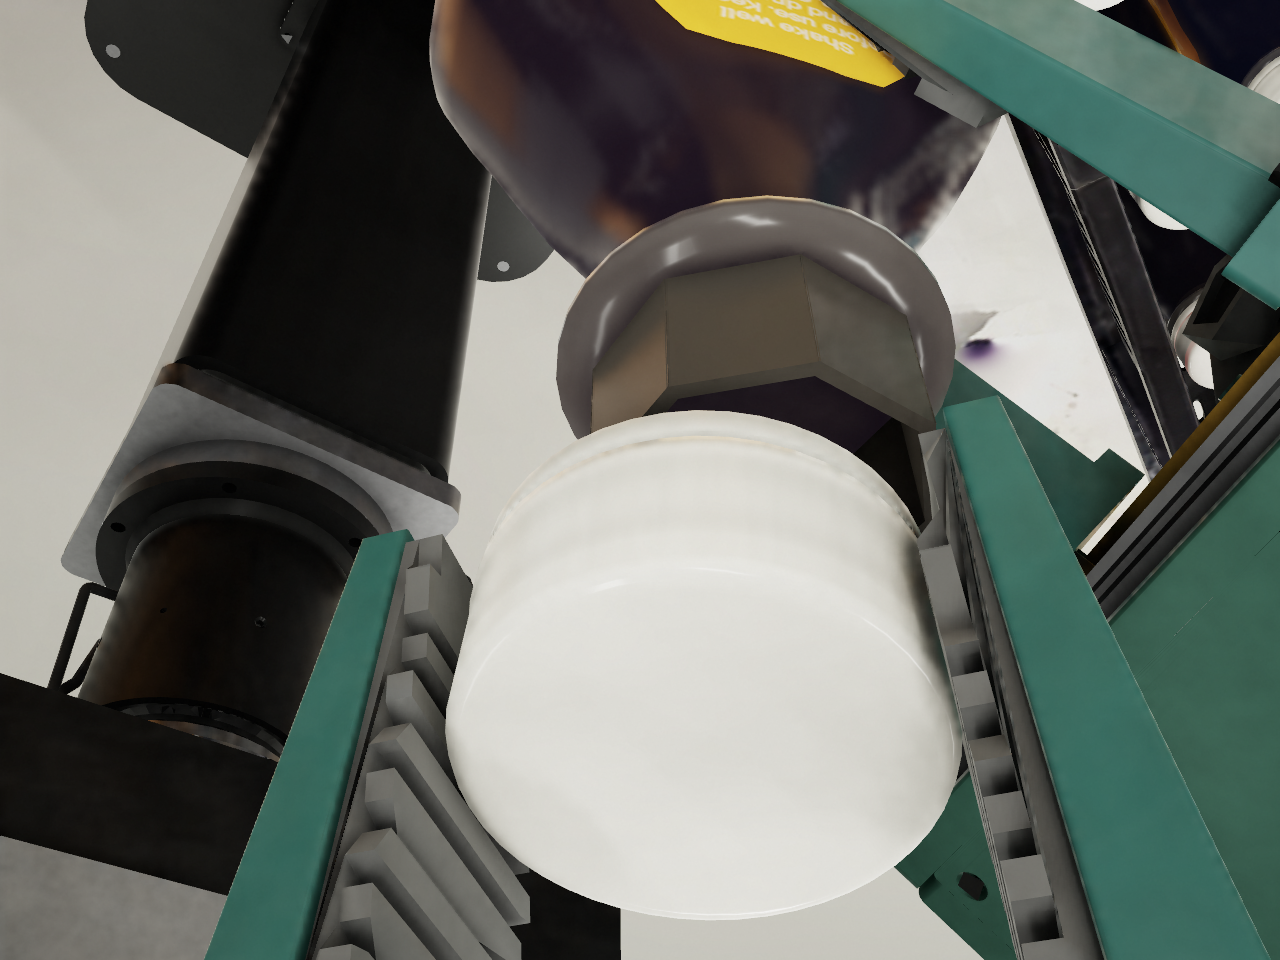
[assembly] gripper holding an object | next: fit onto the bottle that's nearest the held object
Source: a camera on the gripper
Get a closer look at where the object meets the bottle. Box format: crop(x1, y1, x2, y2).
crop(220, 200, 980, 960)
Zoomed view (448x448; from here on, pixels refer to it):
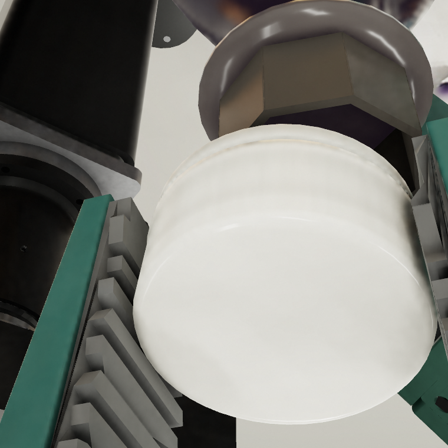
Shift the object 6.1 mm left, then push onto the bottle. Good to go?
Not yet. That move goes the wrong way. Swing the object's tail end 3 deg right and 11 deg to the far side, pivoting on its leading end. Shift the object 6.1 mm right. Then slide it straight on.
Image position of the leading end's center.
(285, 233)
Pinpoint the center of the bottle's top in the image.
(322, 178)
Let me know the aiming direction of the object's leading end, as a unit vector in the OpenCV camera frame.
[0.06, -0.57, 0.82]
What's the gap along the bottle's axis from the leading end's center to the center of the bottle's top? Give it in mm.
8.9 mm
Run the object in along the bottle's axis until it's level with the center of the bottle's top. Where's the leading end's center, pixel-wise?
(282, 187)
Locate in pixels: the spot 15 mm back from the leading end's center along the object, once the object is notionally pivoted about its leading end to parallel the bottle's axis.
(292, 326)
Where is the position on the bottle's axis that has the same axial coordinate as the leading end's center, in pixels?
(328, 224)
